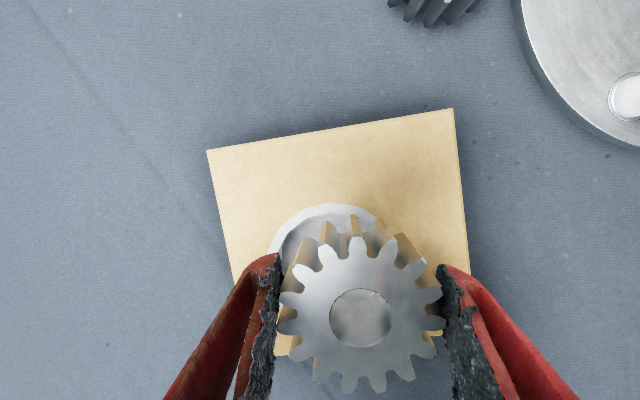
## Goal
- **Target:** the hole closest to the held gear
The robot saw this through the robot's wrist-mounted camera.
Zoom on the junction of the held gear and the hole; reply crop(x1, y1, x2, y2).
crop(240, 140, 500, 400)
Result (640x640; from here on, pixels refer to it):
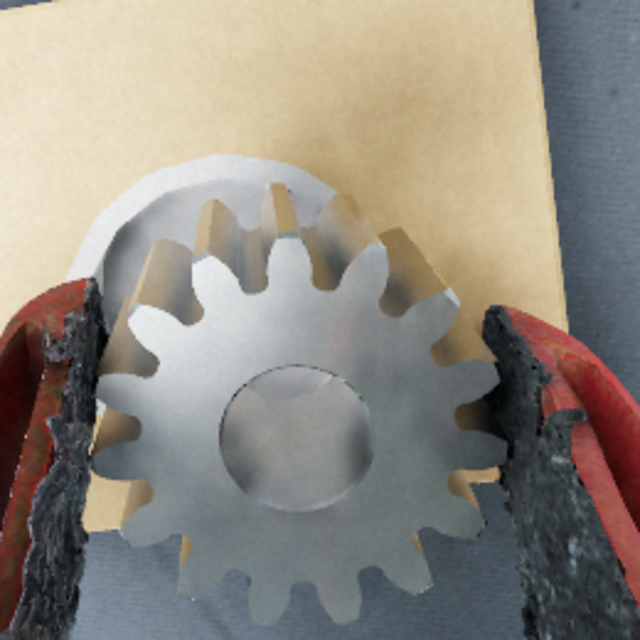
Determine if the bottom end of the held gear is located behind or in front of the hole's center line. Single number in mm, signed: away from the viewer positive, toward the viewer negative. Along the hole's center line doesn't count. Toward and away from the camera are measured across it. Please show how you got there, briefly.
Leading end at [283, 343], hole at [231, 321]
Gap along the axis ≈ 18.5 mm
Pushed straight in, it lands at [277, 296]
Its miss has a component of 22.5 px toward the viewer
Scale that way ≈ 6.36 px/mm
Offset = 22.5 / 6.36 = 3.5 mm
Answer: -3.5
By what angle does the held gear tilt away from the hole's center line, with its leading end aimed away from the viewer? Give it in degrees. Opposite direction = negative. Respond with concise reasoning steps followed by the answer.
If it were straight, the held gear would be seen about 22° from end-on
It's seen about 22° from end-on
Its tail end leans 22 - 22 = 0°
Answer: 0
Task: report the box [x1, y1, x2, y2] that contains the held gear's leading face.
[122, 183, 450, 494]
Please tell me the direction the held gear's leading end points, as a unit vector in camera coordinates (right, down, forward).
[0.05, -0.15, 0.99]
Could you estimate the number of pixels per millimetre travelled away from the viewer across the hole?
6.3
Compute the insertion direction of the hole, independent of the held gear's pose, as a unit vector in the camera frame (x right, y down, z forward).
[0.05, -0.15, 0.99]
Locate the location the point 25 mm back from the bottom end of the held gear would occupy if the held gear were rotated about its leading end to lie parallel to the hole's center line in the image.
[297, 437]
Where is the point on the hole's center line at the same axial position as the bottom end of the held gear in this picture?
[230, 372]
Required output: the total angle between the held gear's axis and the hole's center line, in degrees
0 degrees
